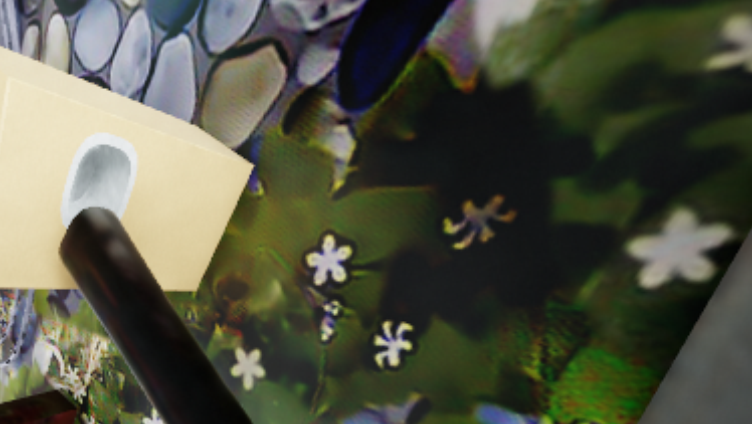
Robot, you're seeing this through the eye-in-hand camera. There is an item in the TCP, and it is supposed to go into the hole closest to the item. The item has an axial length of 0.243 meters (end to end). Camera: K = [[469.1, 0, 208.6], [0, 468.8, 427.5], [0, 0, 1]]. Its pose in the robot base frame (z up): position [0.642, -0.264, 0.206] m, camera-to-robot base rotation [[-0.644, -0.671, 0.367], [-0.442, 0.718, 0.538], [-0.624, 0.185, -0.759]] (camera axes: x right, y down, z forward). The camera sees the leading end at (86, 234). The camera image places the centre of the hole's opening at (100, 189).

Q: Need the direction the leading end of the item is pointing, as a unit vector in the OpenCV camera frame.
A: [-0.52, -0.81, 0.27]
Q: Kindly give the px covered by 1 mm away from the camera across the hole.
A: 2.2
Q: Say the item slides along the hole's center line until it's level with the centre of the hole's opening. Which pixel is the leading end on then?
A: (81, 230)
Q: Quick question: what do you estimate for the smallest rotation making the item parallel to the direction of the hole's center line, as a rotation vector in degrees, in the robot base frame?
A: [0, -2, 12]
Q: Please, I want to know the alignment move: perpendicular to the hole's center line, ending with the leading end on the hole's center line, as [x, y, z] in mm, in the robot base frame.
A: [0.0, -17.4, -2.5]
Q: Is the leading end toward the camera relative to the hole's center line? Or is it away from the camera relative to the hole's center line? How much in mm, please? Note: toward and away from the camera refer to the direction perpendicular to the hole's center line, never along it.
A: away, 5.0 mm
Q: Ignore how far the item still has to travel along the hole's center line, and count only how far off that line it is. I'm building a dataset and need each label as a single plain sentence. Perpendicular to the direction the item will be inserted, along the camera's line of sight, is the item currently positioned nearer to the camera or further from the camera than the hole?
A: It is positioned further from the camera.
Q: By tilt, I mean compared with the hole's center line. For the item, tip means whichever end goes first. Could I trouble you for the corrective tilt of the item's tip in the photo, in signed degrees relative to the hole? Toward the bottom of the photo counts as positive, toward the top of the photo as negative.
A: +12°
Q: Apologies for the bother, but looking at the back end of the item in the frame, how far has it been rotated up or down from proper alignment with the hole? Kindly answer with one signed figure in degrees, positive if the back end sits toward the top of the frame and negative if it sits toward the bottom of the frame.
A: -12°
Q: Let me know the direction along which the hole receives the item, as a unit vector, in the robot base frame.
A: [1.00, 0.00, 0.00]
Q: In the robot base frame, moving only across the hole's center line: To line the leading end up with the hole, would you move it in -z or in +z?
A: -z
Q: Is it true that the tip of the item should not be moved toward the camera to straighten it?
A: Yes
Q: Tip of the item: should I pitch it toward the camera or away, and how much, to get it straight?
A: Away, 3°
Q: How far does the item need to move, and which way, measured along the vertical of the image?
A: 16.8 mm toward the top
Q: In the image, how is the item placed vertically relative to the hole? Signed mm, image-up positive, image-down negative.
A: -16.8 mm
